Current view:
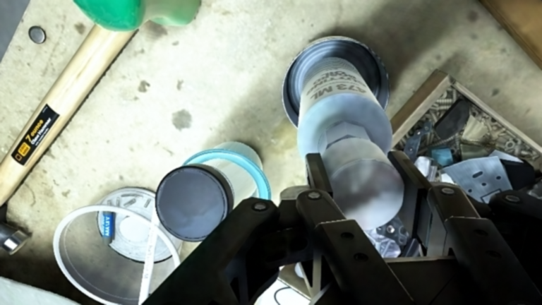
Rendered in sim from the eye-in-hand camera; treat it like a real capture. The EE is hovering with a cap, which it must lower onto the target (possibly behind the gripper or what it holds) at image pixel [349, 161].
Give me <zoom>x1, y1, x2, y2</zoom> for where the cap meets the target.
<zoom>300, 120, 410, 230</zoom>
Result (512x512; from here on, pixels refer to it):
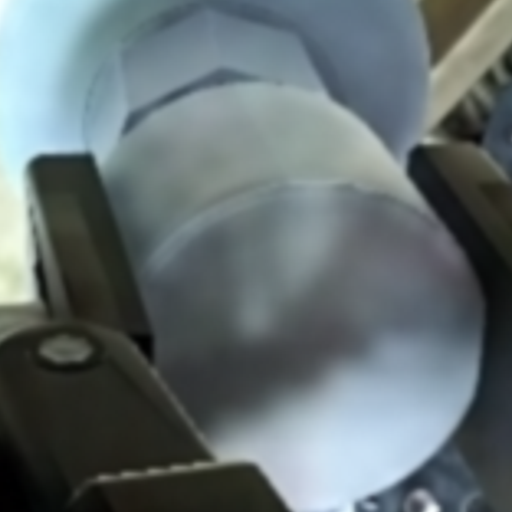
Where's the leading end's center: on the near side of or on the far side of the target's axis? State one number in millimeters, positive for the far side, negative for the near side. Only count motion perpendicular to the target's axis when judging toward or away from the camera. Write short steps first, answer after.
Leading end at (240, 235), target at (229, 192)
Gap along the axis ≈ 6.0 mm
Pushed straight on, it lands at (234, 210)
Its miss has a component of 18.0 px to the far side
Scale that way ≈ 8.98 px/mm
Offset = 18.0 / 8.98 = 2.0 mm
Answer: +2.0
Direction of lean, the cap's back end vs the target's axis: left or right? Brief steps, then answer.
Leading end at (240, 235)
20 mm back along its center line: (286, 328)
If it were straight, that would be at (263, 329)
The difference has a component of 22.6 px right
At about 11.56 px/mm, that's 22.6 / 11.56 = 2.0 mm
Its back end leans asin(2.0 / 20) = 6° that way, so its leading end points left
Answer: right
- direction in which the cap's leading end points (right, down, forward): [0.00, -0.37, 0.93]
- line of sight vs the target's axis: 24°
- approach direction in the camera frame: [0.10, -0.37, 0.92]
